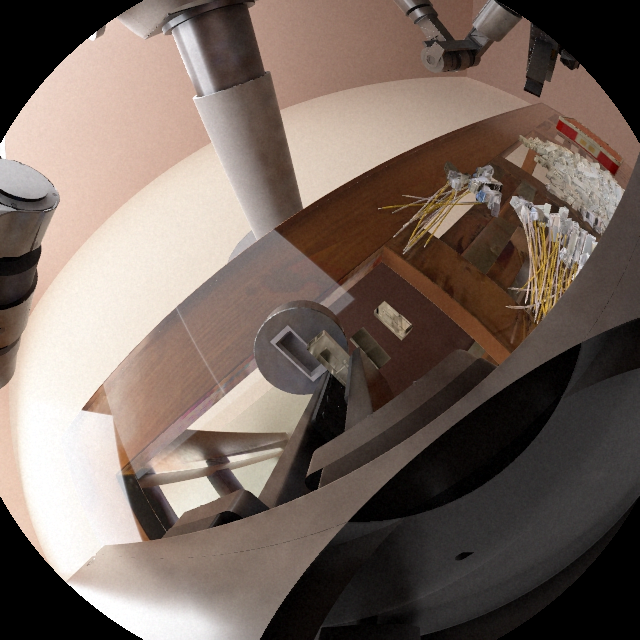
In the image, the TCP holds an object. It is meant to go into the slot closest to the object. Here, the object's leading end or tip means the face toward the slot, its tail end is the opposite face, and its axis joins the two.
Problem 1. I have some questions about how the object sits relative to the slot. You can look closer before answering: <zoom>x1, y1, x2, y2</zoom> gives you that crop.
<zoom>220, 230, 420, 430</zoom>
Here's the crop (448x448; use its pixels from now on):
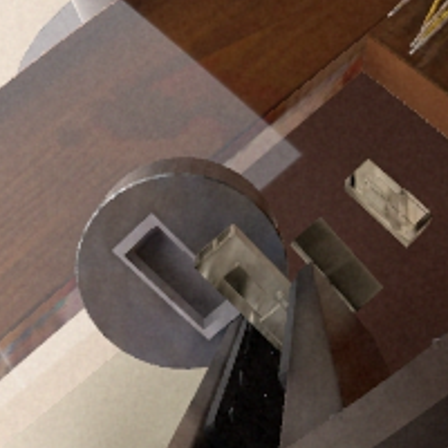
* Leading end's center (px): (257, 282)
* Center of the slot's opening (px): (180, 279)
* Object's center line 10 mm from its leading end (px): (260, 303)
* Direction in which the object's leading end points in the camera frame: [0.00, -0.28, 0.96]
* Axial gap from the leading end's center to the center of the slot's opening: 18.3 mm
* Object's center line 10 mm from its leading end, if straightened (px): (261, 302)
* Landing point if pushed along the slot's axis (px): (252, 252)
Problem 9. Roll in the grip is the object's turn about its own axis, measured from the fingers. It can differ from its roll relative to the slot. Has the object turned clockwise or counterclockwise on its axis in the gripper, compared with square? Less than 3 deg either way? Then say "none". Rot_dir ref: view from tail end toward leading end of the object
none
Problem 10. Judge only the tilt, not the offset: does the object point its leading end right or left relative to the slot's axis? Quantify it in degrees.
0 deg
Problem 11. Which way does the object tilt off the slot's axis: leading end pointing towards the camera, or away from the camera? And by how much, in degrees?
Towards, 1 deg
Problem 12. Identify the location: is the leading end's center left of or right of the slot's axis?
Right
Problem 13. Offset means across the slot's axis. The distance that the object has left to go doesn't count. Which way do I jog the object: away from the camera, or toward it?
away
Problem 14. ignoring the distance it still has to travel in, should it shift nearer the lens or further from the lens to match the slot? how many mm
further from the lens, 7.4 mm
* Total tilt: 1 deg
